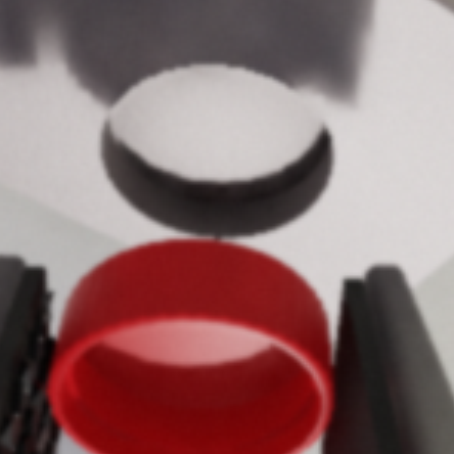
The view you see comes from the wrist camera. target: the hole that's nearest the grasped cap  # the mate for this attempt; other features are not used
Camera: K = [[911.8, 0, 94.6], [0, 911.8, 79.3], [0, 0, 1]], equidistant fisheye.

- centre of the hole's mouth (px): (215, 159)
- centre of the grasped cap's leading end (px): (195, 329)
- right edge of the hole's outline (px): (331, 172)
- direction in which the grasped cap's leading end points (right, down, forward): [0.13, -0.55, 0.83]
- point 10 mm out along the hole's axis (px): (209, 213)

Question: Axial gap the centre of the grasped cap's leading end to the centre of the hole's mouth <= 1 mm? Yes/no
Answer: no
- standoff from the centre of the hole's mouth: 26.4 mm
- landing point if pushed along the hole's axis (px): (215, 170)
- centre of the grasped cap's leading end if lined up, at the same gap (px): (195, 318)

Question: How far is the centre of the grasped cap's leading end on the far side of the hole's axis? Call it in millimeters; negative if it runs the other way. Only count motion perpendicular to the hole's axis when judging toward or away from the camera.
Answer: 2.1

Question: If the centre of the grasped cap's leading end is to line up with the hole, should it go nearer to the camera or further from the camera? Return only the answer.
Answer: nearer

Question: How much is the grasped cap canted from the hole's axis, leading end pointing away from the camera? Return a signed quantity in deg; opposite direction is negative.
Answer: 4.8

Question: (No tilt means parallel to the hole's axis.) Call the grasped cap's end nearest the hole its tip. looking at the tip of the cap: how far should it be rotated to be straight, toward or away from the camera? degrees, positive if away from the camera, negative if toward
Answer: -4.8°
